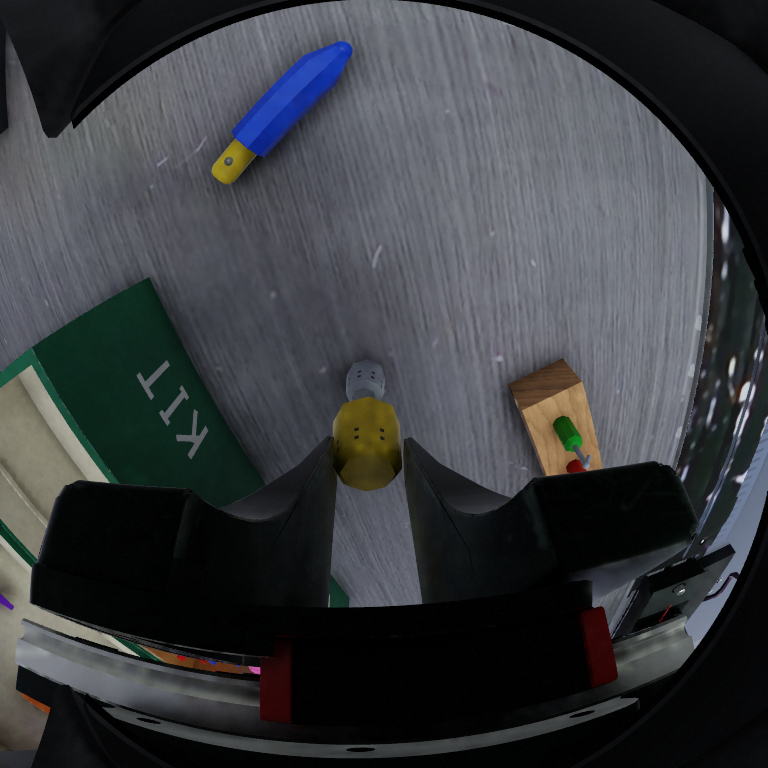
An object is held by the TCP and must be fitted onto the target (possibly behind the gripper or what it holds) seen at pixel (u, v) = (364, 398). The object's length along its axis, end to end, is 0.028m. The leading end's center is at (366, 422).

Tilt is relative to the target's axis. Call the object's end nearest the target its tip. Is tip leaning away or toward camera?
toward
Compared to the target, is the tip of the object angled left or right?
Left.
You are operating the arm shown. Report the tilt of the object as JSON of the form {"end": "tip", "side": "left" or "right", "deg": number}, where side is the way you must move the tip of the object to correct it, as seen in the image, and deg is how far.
{"end": "tip", "side": "right", "deg": 3.6}
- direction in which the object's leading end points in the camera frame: [-0.05, -0.56, 0.83]
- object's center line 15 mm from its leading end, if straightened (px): (364, 445)
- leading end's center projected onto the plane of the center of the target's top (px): (368, 399)
